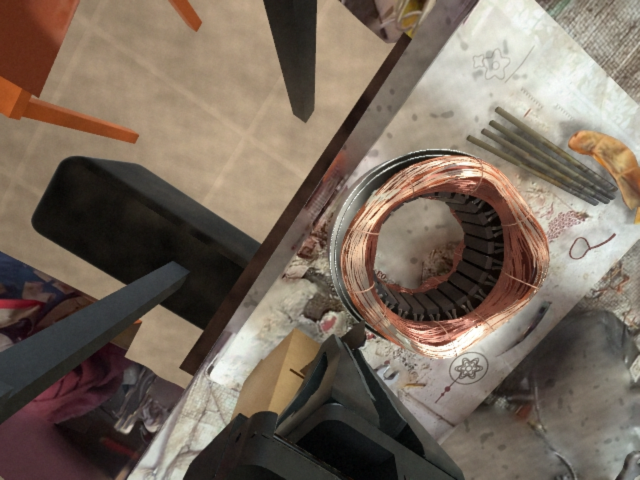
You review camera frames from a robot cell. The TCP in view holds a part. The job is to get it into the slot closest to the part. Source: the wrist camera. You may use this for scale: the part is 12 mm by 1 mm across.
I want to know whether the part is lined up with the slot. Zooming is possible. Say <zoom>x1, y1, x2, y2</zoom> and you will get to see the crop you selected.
<zoom>260, 330, 360, 430</zoom>
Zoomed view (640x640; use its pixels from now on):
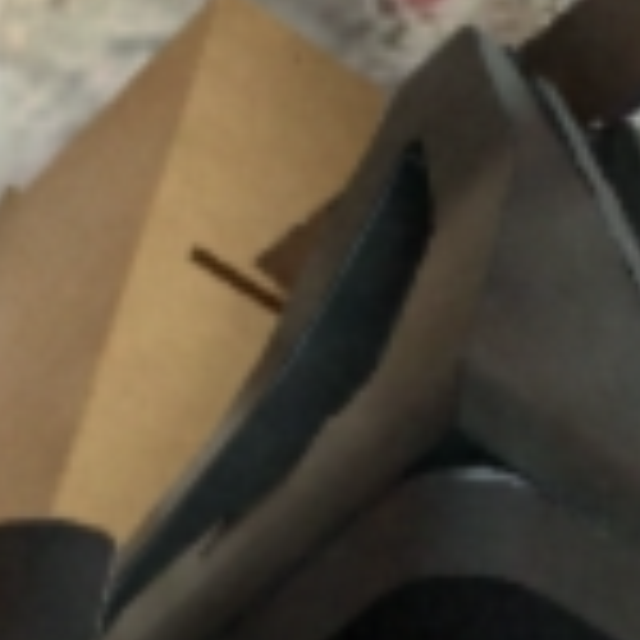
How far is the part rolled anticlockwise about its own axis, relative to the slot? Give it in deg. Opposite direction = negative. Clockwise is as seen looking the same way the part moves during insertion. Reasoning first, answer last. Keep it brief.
Across its leading end, its midline runs from (254, 260) to (340, 334)
Matched to the slot, that would run from (251, 268) to (343, 327)
So it's rolled about 9° clockwise
So: -9
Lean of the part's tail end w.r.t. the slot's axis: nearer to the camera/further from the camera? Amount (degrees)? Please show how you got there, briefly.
Leading end at (297, 297)
50 mm back along its center line: (598, 38)
If it were straight, that would be at (601, 36)
The difference has a component of 3.6 px nearer to the camera
At about 5.88 px/mm, that's 3.6 / 5.88 = 0.6 mm
Its tail end leans asin(0.6 / 50) = 1° that way, so its leading end points further from the camera
So: 1 deg nearer
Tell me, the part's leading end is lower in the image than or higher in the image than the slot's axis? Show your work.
Leading end at (297, 297), slot at (240, 282)
Gap along the axis ≈ 5.7 mm
Pushed straight in, it lands at (266, 324)
Its miss has a component of 48.8 px toward the bottom of the picture
Scale that way ≈ 9.86 px/mm
Offset = 48.8 / 9.86 = 4.9 mm
So: lower
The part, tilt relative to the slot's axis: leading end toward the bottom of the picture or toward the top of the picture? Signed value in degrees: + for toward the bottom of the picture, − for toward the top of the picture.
0
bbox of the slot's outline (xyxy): [188, 242, 291, 322]
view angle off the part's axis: 45 deg
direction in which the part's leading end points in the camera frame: [-0.58, 0.69, 0.42]
